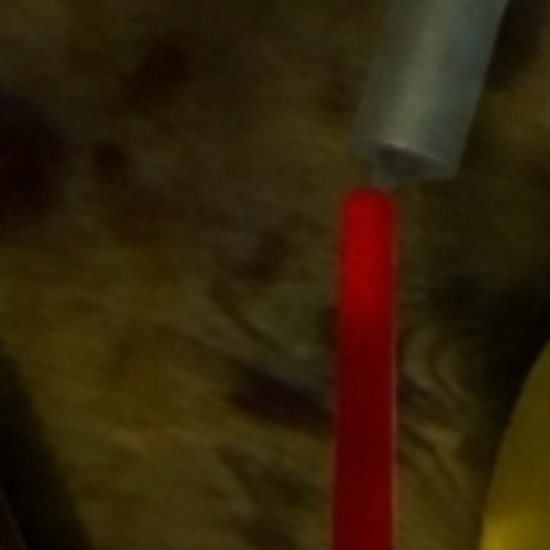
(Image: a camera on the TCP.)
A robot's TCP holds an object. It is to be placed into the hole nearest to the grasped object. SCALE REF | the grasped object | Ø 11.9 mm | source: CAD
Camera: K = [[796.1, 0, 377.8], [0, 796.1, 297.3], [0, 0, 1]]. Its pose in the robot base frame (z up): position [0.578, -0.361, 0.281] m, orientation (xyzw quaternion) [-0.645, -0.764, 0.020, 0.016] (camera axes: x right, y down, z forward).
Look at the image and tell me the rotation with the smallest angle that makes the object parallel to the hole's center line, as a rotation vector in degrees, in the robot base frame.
[2, 17, -15]

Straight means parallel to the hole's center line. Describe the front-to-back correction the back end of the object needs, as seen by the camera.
Leaning away from the camera

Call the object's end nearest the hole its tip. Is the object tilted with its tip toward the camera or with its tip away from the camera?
It's tilted 17.7° with its tip away from the camera.

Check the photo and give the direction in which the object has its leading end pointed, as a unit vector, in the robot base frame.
[-0.95, -0.15, -0.28]

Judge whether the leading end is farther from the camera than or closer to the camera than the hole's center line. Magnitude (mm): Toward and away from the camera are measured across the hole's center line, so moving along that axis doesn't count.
Unclear from this view: probably between 9 mm closer and 6 mm farther. I'd look again from closer, or from another side.

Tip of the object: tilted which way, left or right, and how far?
14.1° to the left

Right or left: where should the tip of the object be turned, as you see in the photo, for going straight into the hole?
right

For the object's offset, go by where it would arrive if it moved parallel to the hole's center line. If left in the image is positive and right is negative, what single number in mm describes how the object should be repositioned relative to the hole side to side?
-5 mm

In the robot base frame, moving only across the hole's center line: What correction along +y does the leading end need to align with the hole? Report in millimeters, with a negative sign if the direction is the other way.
5
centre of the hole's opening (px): [402, 160]
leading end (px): [369, 196]
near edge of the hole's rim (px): [404, 153]
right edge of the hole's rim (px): [431, 169]
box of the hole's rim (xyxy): [372, 149, 431, 170]
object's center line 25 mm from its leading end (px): [367, 301]
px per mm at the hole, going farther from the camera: 1.0
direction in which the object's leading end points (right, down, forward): [0.01, -0.94, 0.33]
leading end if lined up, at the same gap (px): [389, 202]
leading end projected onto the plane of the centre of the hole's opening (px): [381, 154]
